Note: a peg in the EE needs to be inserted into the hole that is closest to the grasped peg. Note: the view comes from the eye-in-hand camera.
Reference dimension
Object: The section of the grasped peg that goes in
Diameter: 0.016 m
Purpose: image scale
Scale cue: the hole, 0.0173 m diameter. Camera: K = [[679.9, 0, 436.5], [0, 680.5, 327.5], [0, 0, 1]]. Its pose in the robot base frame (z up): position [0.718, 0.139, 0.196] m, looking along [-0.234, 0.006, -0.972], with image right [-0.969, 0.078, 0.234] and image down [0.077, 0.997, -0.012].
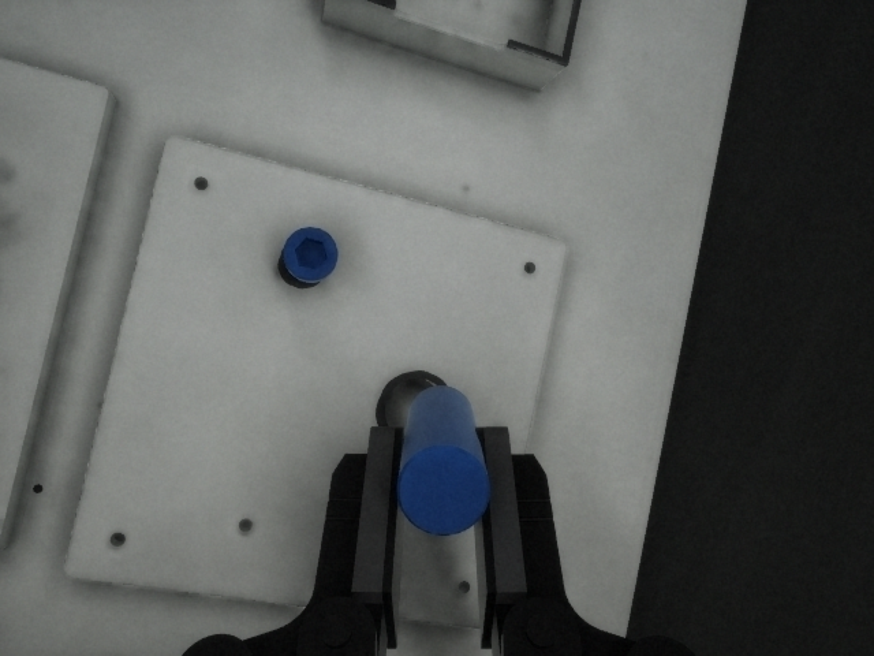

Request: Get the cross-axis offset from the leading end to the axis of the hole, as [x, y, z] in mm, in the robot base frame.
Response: [2.0, 0.1, 0.0]
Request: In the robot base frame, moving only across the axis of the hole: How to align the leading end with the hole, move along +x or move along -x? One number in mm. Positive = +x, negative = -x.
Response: 2.0
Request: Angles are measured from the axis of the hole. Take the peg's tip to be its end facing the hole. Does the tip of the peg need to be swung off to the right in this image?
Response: No.
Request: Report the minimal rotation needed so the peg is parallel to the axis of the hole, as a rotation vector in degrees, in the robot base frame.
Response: [7, -14, 0]
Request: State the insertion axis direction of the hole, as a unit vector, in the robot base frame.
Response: [0.00, 0.00, -1.00]
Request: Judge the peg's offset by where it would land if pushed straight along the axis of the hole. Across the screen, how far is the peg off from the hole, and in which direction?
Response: 2.0 mm to the right
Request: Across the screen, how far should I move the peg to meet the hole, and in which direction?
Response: 2.0 mm to the left
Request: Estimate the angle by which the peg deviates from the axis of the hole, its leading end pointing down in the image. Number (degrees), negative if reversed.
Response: -8
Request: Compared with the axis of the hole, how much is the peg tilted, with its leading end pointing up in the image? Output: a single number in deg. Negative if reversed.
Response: 8
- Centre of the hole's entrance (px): (416, 410)
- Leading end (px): (440, 417)
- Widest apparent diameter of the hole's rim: 65 px
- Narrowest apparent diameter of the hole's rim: 62 px
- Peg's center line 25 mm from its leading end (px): (441, 447)
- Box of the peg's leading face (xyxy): [408, 385, 473, 449]
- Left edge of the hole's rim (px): (384, 411)
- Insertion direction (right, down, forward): [-0.23, 0.01, 0.97]
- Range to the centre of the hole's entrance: 18.5 cm
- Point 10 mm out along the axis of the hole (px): (425, 414)
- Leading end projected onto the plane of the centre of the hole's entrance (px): (424, 409)
